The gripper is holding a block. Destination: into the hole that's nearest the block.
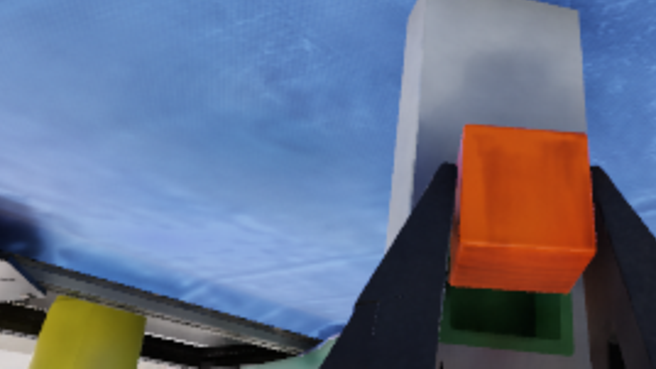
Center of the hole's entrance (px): (506, 274)
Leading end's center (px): (509, 232)
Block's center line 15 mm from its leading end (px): (519, 204)
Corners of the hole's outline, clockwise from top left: (454, 211), (557, 226), (561, 340), (449, 329)
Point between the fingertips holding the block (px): (518, 202)
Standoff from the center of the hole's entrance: 13 mm
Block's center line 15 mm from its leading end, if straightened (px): (535, 210)
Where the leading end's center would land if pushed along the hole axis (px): (488, 249)
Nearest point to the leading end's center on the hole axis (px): (528, 258)
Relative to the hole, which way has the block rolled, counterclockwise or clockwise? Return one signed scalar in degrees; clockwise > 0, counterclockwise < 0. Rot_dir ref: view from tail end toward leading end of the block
1
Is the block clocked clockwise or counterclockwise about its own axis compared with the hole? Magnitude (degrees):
1° clockwise
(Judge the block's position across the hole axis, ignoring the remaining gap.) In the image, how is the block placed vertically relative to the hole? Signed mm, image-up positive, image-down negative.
+5 mm
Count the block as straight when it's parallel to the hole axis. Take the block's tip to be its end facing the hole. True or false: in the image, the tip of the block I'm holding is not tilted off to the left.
True
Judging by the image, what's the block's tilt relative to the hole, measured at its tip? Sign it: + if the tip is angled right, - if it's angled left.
13°
